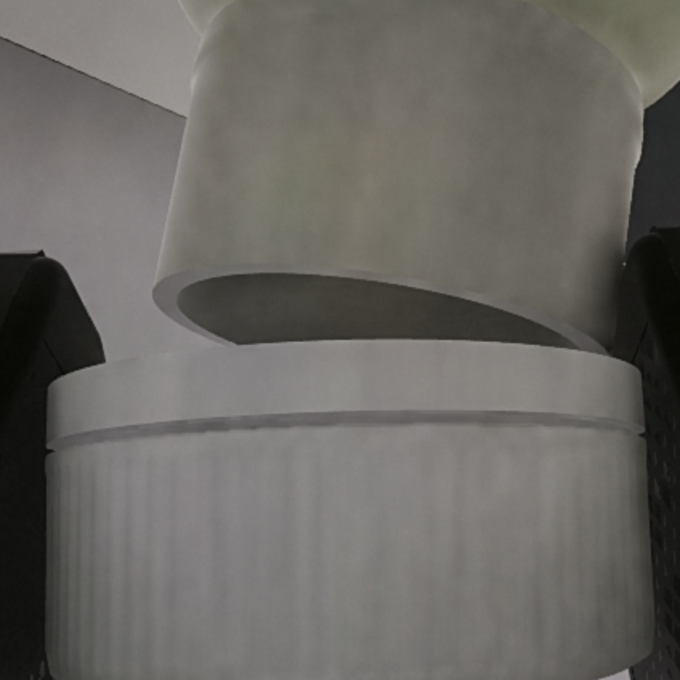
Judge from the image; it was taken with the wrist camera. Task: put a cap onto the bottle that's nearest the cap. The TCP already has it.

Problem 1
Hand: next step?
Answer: Swing the cap's tail end 11° left and 2° closer to the camera, pivoting on its leading end. Move the cap 2 mm right and 4 mm farther from the camera. Then guide it straight on.
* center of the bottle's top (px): [380, 341]
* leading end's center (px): [348, 394]
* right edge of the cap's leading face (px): [628, 387]
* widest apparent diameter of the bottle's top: 466 px
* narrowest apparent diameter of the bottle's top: 110 px
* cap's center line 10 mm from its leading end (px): [352, 543]
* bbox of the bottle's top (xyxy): [152, 262, 611, 394]
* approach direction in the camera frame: [0.15, -0.96, 0.22]
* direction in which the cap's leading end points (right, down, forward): [-0.03, -0.98, 0.18]
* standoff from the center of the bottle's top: 5 mm
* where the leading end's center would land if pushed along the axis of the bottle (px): [360, 324]
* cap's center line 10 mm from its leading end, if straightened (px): [324, 541]
